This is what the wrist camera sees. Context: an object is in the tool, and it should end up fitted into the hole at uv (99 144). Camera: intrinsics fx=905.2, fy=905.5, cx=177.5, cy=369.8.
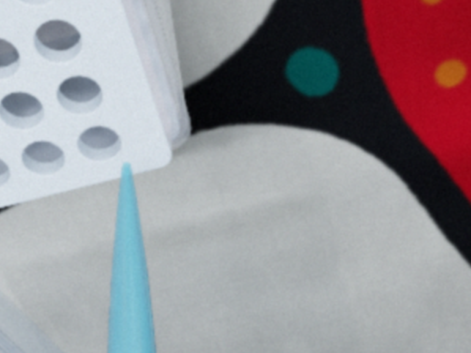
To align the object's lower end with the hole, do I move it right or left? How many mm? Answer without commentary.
Left, 4.6 mm
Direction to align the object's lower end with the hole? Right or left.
Left
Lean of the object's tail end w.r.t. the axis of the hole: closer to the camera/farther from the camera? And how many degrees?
Closer, 2°
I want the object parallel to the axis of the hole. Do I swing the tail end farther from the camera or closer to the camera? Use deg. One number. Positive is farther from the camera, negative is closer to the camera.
+2
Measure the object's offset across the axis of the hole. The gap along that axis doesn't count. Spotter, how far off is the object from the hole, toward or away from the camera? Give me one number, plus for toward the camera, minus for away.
+2.1 mm
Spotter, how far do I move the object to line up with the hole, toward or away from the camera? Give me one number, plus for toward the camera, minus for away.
-2.1 mm
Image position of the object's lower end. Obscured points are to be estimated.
(126, 165)
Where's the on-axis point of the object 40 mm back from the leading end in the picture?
(131, 339)
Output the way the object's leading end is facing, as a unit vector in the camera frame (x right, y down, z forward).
[-0.05, -0.77, 0.64]
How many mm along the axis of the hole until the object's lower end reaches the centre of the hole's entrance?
8.6 mm
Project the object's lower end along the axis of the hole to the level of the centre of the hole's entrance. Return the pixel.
(124, 134)
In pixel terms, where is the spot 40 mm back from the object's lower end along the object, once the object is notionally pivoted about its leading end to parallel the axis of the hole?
(135, 344)
